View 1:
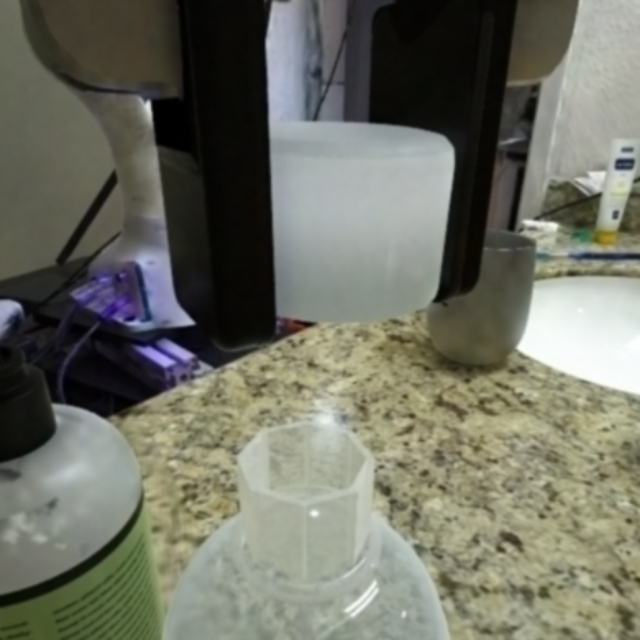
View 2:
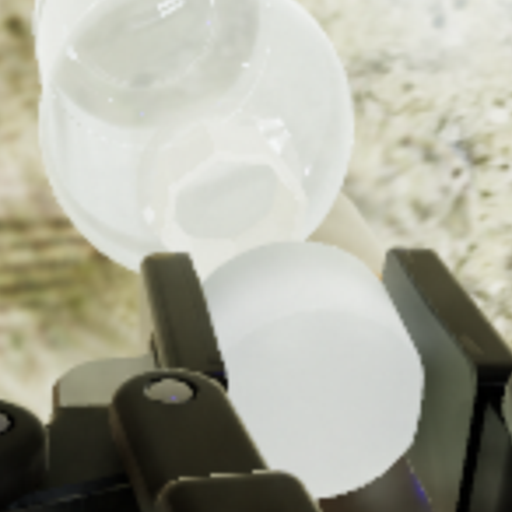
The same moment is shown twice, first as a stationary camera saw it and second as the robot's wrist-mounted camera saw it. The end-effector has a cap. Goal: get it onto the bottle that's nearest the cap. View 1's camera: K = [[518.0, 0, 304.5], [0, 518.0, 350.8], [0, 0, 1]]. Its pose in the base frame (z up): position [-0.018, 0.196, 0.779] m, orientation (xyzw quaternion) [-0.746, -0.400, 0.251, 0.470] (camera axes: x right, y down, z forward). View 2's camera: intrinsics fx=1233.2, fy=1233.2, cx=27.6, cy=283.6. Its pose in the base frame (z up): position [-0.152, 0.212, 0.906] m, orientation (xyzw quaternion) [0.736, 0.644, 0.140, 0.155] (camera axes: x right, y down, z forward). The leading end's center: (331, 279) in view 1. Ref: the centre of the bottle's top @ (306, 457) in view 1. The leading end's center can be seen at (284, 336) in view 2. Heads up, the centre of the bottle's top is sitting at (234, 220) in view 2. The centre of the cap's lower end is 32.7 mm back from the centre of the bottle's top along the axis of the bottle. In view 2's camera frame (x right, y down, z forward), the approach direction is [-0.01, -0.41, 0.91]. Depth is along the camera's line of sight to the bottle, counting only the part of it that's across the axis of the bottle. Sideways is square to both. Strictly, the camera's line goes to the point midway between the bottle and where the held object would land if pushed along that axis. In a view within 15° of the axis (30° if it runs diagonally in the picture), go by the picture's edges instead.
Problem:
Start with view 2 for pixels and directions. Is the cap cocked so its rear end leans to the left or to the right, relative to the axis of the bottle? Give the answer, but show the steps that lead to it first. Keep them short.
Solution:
Leading end at (284, 336)
10 mm back along its center line: (299, 374)
If it were straight, that would be at (300, 370)
The difference has a component of 2.4 px to the left
At about 7.92 px/mm, that's 2.4 / 7.92 = 0.3 mm
Its rear end leans asin(0.3 / 10) = 2° that way, so its leading end points to the right
=> Left

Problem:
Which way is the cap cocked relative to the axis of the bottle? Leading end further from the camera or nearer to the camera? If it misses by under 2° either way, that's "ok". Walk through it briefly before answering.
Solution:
Leading end at (284, 336)
10 mm back along its center line: (299, 374)
If it were straight, that would be at (300, 370)
The difference has a component of 3.3 px further from the camera
At about 6.78 px/mm, that's 3.3 / 6.78 = 0.5 mm
Its rear end leans asin(0.5 / 10) = 3° that way, so its leading end points nearer to the camera
=> Nearer

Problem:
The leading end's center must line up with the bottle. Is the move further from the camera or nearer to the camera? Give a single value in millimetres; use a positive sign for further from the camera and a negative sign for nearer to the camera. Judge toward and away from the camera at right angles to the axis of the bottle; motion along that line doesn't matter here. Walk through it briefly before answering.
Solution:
View 2: leading end at (284, 336), bottle at (234, 220)
View 1: leading end at (331, 279), bottle at (306, 457)
Let g be the gap along the axis, d the offset away from view 2's camera, and s the offset to the right in view 2
s ≈ -0.1 mm
In view 2 it looks 17.0 mm out along the axis: 0.4 g + 0.92 d = 17.0
In view 1 it looks 24.3 mm out along the axis: 0.8 g - 0.37 d + 0.48 s = 24.3
Solving: g = 32.5 mm, d = 4.4 mm
=> -4.4
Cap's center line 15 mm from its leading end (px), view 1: (336, 167)
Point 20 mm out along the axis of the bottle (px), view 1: (306, 352)
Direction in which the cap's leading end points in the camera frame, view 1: [-0.02, 0.88, 0.48]
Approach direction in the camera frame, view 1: [0.00, 0.90, 0.43]
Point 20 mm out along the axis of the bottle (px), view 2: (257, 271)
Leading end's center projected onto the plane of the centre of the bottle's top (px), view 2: (244, 244)
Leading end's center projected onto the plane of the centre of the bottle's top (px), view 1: (326, 468)
